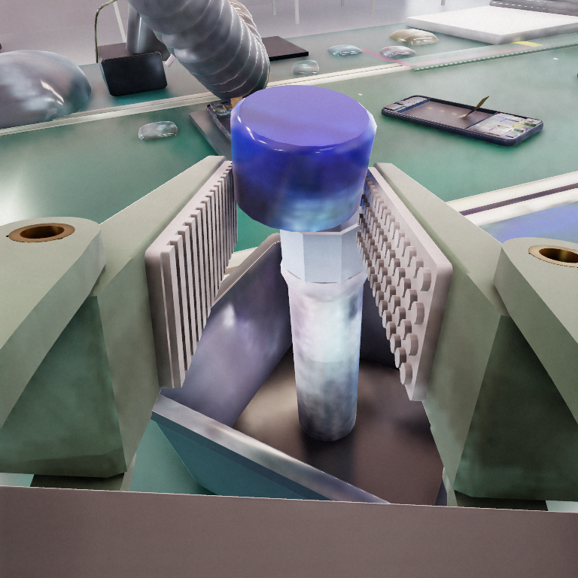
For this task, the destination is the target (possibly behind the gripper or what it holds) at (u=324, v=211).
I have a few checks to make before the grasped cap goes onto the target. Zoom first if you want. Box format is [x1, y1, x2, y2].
[130, 50, 450, 370]
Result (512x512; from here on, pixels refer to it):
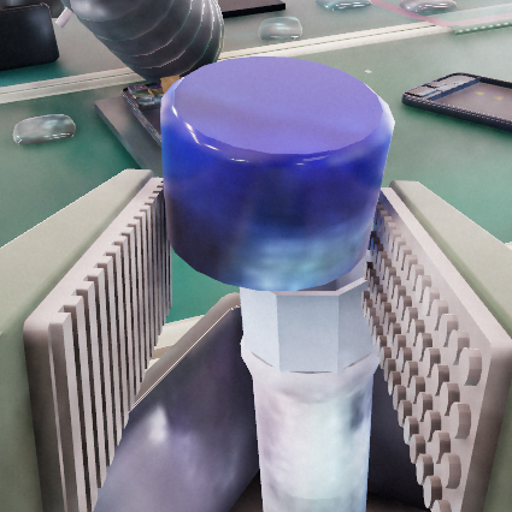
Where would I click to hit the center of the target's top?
x=310, y=258
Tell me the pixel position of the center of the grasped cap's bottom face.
x=267, y=225
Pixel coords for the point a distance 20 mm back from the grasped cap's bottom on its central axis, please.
x=277, y=111
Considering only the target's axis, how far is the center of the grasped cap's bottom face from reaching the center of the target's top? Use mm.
13.9 mm
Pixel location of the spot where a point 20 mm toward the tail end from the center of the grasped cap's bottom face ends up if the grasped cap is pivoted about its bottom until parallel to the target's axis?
x=261, y=103
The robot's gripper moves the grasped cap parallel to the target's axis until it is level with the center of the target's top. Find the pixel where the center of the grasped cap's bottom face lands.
x=271, y=295
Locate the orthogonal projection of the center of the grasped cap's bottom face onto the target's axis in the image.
x=309, y=190
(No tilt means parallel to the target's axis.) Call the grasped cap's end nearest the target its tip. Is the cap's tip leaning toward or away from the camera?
It's leaning away from the camera.
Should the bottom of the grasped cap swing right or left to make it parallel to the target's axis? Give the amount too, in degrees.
right, 7.0°
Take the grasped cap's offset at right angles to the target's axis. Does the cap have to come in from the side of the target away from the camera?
No
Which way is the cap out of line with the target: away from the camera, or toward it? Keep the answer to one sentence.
It is out of line toward the camera.
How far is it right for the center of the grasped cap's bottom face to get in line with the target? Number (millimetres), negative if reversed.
7.5
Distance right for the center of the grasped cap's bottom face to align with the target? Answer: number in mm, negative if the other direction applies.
7.5
